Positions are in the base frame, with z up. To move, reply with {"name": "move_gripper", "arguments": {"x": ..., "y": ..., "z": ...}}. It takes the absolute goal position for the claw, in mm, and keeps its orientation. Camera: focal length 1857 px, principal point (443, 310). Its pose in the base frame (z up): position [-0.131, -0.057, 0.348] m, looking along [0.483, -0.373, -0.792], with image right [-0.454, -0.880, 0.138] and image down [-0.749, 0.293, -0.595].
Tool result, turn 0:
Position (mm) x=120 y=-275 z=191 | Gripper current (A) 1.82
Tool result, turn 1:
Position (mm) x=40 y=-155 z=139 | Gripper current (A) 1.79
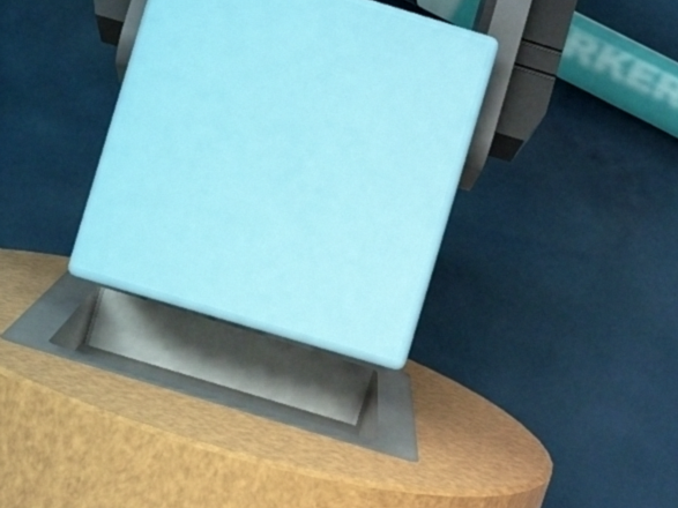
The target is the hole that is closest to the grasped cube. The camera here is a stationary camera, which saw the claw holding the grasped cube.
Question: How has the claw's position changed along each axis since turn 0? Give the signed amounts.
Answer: x=-80 y=120 z=-52
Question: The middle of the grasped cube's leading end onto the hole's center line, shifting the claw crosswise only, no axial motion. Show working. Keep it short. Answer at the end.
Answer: Now at x=40 y=-155 z=139
Move by x=6 y=-3 z=-6
x: 40 + 6 = 46
y: -155 - 3 = -158
z: 139 - 6 = 133
Final answer: {"name": "move_gripper", "arguments": {"x": 46, "y": -158, "z": 133}}
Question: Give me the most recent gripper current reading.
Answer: 1.79 A
